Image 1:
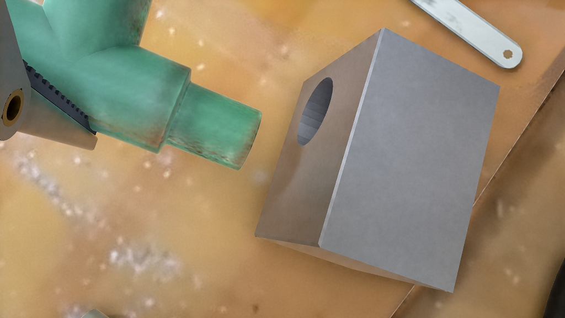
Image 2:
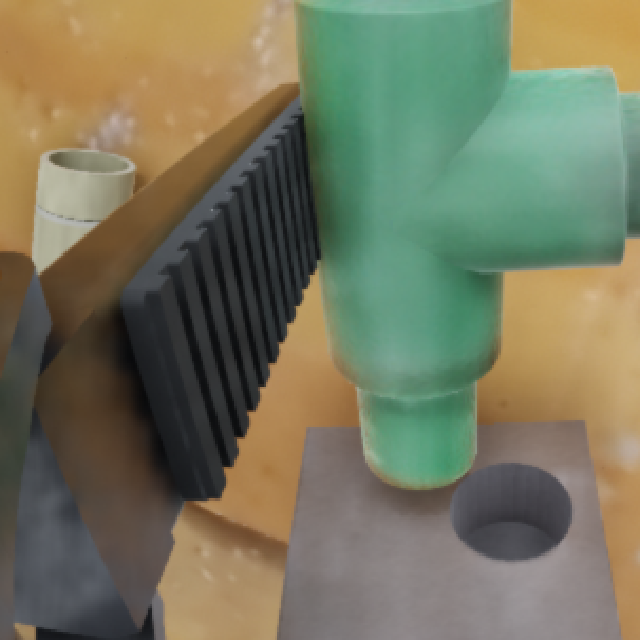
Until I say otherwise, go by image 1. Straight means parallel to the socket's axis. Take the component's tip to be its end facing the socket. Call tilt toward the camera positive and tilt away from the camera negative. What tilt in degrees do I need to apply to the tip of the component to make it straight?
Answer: -4°
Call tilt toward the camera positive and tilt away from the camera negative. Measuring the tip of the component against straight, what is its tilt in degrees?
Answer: +4°
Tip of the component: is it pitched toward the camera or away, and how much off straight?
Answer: Toward, 4°
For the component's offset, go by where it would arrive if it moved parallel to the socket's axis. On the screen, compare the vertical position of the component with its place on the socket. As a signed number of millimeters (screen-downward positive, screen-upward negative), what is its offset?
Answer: +16 mm
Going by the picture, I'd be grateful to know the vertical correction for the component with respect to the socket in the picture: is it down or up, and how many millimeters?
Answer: Up, 16 mm
